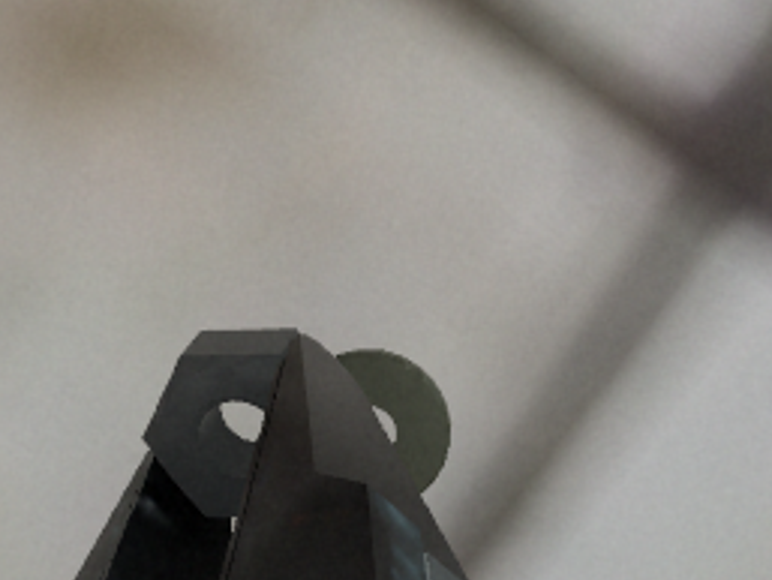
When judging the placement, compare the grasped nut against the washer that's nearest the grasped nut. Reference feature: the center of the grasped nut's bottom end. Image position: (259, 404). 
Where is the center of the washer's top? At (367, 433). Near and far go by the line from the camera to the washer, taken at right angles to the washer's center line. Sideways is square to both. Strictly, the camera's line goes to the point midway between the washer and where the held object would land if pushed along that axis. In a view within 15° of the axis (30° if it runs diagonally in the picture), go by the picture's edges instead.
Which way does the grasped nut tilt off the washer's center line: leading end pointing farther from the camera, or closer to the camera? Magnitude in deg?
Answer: 9° closer
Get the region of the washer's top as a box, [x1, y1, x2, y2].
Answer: [287, 352, 449, 512]
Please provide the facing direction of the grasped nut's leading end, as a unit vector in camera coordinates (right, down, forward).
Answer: [0.16, -0.30, 0.94]
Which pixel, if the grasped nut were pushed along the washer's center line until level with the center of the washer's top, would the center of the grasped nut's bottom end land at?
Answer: (279, 380)
